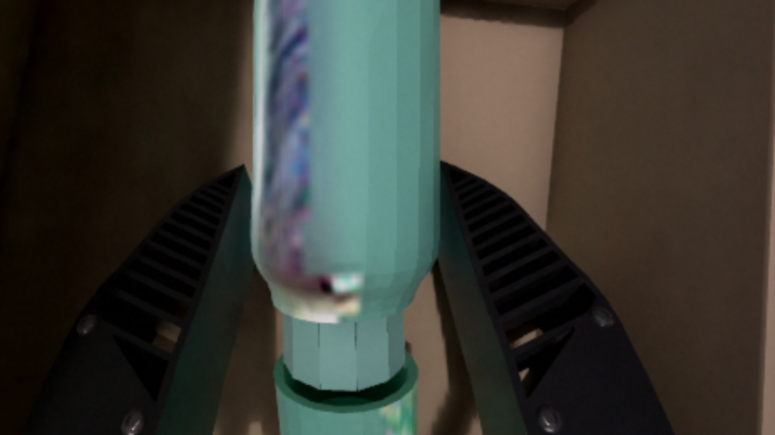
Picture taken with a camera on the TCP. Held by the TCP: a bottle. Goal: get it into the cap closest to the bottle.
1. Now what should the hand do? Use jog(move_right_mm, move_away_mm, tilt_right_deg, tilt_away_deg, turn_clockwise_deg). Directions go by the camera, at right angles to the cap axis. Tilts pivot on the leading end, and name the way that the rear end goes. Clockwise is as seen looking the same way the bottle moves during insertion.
jog(0.2, -0.1, 1, 1, 0)

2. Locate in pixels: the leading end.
(344, 353)

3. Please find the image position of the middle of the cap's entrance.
(345, 365)

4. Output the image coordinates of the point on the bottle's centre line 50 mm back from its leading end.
(340, 178)

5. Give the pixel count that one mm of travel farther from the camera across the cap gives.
1.9

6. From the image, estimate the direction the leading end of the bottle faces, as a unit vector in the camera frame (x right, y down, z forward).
[0.02, 1.00, -0.05]

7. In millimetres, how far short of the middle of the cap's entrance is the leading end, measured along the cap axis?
3.1 mm

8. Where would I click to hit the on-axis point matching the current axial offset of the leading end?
(345, 354)

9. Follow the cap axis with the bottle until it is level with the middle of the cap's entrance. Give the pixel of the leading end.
(345, 365)
